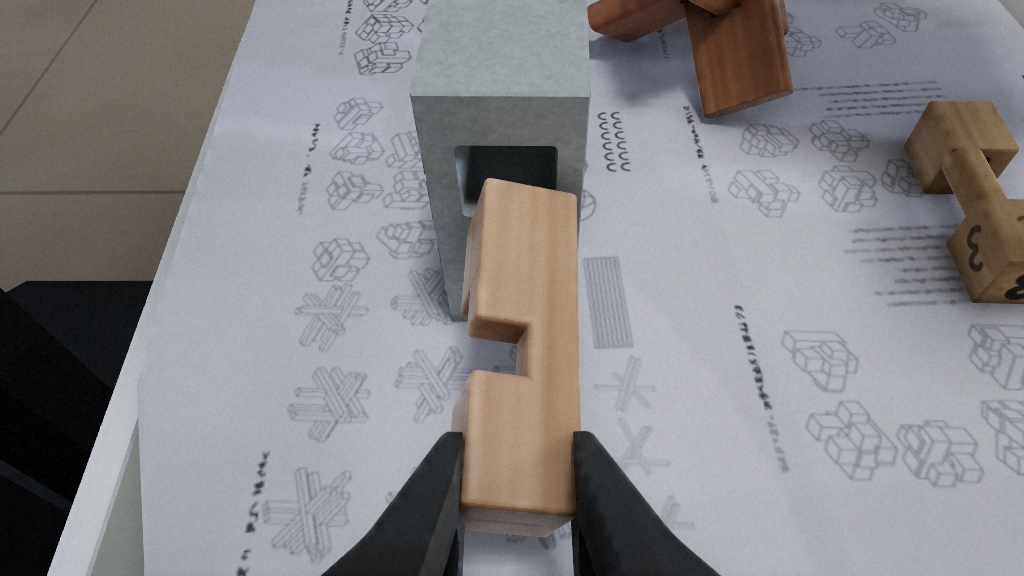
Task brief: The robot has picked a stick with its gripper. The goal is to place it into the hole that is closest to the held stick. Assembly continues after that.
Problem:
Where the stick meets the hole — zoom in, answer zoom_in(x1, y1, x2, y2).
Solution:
zoom_in(300, 110, 740, 550)
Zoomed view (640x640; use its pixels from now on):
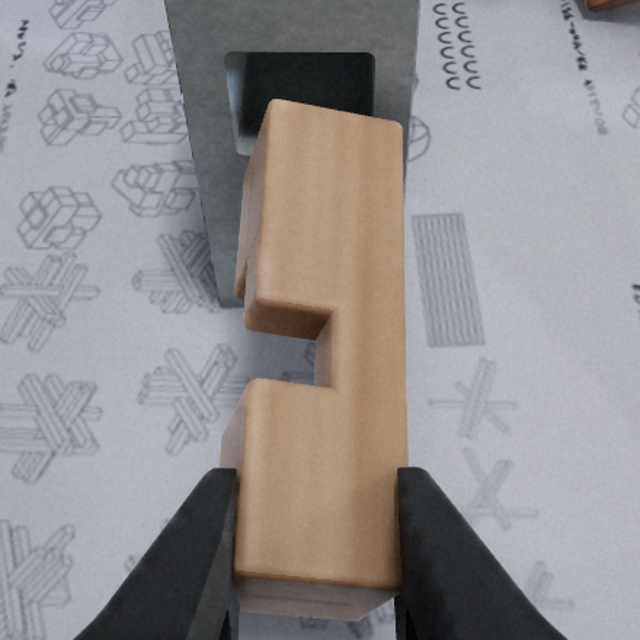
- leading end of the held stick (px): [320, 147]
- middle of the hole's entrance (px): [301, 107]
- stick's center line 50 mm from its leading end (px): [307, 492]
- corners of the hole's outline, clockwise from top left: [223, 51], [375, 52], [372, 156], [236, 155]
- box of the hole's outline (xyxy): [223, 51, 375, 156]
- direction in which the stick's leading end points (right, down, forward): [0.04, -0.85, 0.52]
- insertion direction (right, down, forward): [0.04, -0.80, 0.59]
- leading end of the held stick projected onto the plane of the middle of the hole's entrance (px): [321, 127]
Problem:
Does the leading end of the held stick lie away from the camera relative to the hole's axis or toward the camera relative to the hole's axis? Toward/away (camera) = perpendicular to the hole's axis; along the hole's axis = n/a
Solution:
away
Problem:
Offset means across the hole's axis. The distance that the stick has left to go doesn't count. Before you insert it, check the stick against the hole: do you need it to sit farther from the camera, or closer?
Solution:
Closer
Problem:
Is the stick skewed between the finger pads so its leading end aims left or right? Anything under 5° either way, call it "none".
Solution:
none
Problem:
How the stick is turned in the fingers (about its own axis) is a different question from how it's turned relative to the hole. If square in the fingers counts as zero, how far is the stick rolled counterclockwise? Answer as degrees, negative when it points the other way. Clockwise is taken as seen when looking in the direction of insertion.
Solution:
-14
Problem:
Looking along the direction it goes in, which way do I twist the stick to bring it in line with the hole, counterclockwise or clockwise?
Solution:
Twist it 16° counterclockwise.
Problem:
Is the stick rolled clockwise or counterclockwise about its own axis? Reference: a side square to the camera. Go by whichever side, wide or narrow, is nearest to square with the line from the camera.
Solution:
clockwise
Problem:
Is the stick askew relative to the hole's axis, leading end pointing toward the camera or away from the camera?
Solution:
toward
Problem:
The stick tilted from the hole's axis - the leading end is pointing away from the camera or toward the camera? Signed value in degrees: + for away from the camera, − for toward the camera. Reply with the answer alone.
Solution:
-5
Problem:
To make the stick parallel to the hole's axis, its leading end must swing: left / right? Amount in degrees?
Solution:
right, 1°
